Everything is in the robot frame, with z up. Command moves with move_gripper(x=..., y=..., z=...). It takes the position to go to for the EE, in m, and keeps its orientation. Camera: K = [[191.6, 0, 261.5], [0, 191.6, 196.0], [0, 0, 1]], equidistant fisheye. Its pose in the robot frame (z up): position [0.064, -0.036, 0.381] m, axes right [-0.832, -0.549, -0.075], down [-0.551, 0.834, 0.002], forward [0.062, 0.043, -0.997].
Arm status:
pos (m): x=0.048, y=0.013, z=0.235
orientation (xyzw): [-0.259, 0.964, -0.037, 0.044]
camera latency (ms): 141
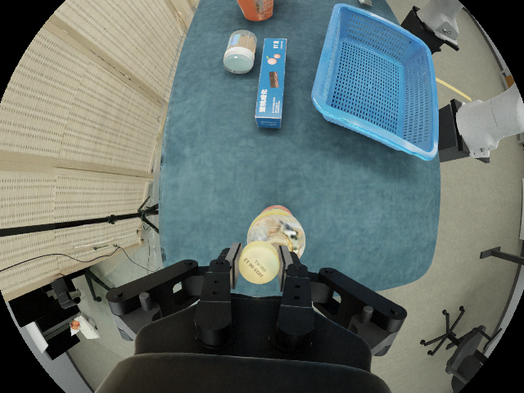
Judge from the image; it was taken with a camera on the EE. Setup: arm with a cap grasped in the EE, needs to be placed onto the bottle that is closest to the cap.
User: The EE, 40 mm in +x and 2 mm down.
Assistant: move_gripper(x=0.088, y=0.013, z=0.233)
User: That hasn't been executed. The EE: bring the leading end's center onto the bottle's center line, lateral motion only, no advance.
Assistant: move_gripper(x=0.036, y=0.006, z=0.235)
